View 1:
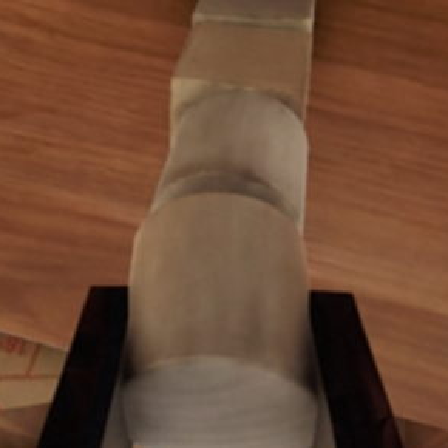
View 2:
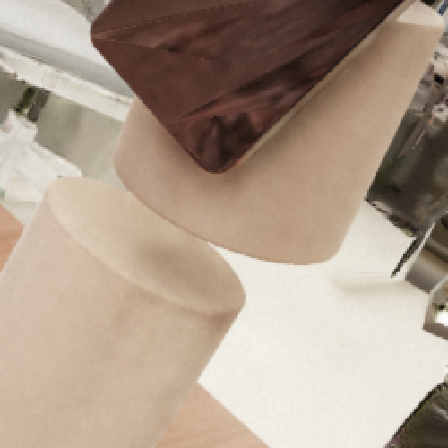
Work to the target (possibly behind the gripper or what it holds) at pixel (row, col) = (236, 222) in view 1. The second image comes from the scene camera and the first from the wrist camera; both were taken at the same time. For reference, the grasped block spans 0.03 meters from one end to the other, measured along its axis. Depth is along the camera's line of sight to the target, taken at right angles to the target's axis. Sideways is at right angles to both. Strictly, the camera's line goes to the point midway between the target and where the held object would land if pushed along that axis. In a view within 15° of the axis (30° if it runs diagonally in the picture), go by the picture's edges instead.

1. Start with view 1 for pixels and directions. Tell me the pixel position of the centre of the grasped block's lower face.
(218, 251)

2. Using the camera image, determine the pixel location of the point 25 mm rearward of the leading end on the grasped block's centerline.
(218, 389)

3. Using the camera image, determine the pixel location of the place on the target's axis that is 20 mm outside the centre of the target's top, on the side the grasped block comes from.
(205, 319)

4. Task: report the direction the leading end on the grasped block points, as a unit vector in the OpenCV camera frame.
[0.09, -0.60, 0.80]

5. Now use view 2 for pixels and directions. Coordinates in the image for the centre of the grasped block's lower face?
(223, 198)

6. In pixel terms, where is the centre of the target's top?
(147, 238)

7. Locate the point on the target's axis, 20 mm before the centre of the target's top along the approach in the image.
(227, 104)

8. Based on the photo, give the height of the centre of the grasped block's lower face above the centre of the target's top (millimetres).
10.1 mm

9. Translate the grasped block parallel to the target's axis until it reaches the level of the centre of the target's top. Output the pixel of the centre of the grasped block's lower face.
(182, 265)

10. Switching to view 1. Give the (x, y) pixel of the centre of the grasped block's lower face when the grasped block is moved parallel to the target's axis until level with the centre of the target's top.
(226, 213)

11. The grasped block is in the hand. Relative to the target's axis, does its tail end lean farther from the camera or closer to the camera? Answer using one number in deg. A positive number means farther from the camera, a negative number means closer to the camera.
5

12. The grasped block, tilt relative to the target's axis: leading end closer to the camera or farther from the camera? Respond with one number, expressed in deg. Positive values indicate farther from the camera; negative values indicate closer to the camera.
-5

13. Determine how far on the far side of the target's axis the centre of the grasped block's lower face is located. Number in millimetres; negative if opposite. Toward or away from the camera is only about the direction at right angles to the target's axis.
-5.7

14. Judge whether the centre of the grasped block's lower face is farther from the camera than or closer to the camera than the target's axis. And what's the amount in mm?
closer, 5.7 mm

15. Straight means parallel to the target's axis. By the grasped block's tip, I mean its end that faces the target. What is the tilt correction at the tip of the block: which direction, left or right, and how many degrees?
Right, 9°

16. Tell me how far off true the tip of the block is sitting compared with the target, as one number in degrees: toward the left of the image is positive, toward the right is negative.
9°

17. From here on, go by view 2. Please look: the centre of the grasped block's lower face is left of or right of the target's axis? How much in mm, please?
right, 5.4 mm

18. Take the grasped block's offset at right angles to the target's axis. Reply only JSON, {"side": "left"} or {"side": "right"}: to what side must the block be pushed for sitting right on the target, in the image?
{"side": "left"}
